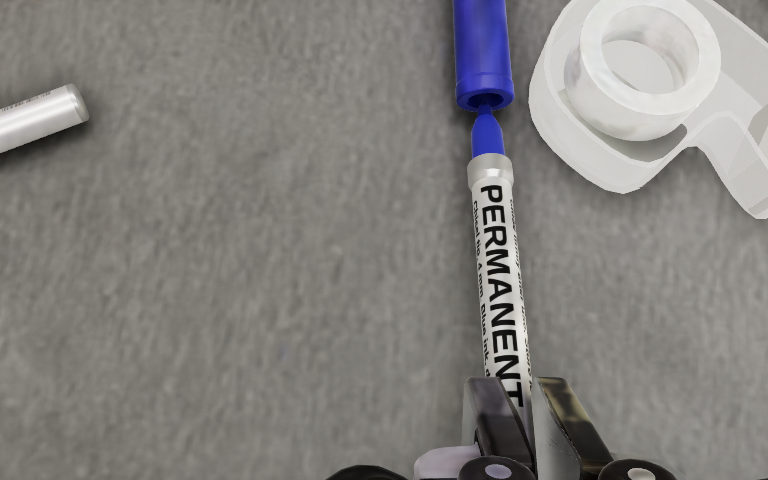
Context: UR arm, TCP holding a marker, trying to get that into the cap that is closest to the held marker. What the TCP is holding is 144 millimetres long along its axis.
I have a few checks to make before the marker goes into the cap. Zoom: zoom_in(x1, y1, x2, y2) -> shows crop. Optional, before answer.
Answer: zoom_in(420, 90, 570, 240)
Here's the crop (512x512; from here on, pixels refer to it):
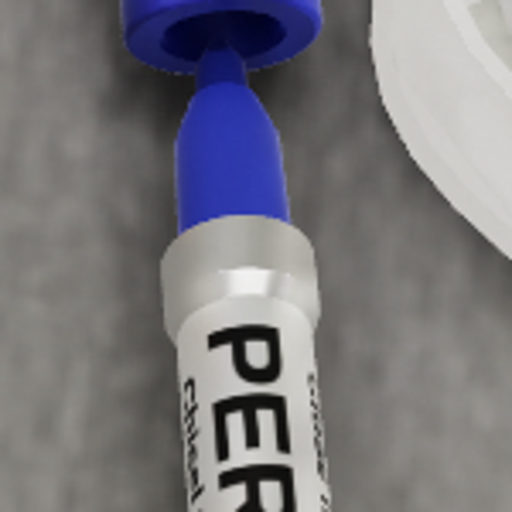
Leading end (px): (217, 42)
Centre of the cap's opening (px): (222, 37)
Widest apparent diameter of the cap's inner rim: 120 px
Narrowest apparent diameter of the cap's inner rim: 48 px
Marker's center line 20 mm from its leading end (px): (234, 234)
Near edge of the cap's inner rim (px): (220, 12)
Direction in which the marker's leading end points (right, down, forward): [0.01, -0.83, 0.56]
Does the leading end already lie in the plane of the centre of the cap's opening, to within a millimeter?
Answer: Yes
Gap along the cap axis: 0 mm
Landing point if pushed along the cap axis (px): (217, 37)
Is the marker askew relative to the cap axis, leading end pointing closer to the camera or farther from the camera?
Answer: Farther
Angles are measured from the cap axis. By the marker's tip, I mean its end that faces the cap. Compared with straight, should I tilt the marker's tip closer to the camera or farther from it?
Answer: Closer to the camera.
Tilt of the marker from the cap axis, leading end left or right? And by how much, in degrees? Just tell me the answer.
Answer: 1° left
